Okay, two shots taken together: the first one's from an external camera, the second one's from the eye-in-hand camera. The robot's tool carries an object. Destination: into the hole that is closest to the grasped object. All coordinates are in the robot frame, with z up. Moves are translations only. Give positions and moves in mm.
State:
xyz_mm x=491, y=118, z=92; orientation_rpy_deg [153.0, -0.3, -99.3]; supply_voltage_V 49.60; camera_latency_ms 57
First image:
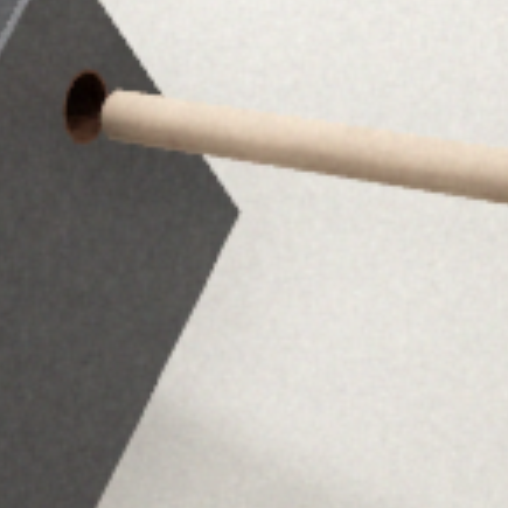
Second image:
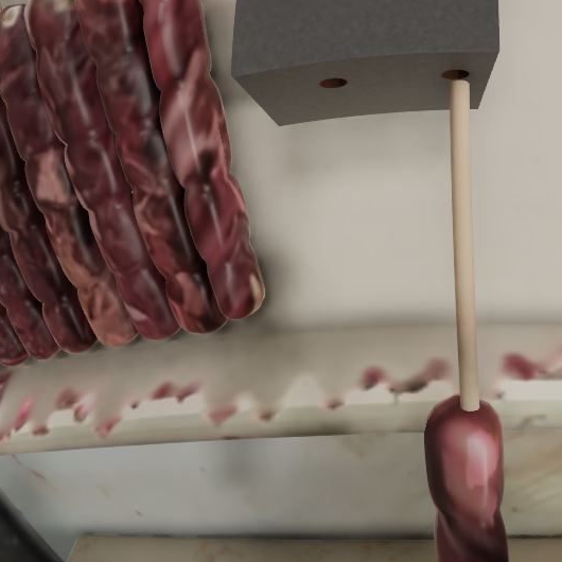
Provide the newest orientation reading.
[153.0, -0.3, -99.3]
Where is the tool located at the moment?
x=491, y=118, z=92
